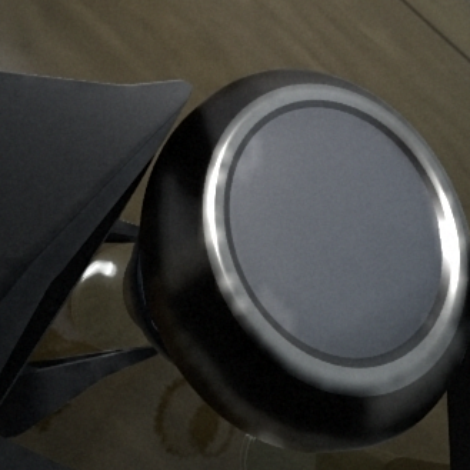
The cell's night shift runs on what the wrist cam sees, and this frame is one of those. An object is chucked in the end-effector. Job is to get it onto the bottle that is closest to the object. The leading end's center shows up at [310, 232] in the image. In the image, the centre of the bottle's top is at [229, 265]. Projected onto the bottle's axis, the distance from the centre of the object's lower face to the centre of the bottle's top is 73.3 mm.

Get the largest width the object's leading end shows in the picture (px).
378 px
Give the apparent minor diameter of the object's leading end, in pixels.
304 px
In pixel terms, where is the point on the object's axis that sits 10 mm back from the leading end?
[336, 219]
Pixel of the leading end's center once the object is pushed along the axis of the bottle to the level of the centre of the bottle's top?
[192, 269]
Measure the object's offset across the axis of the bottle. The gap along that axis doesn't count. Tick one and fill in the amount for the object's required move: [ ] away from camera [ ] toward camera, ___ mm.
Away from camera, 12.2 mm
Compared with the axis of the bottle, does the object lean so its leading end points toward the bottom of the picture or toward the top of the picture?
down
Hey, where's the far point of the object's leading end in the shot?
[432, 196]
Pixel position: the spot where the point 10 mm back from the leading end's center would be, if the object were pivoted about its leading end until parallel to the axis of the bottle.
[339, 223]
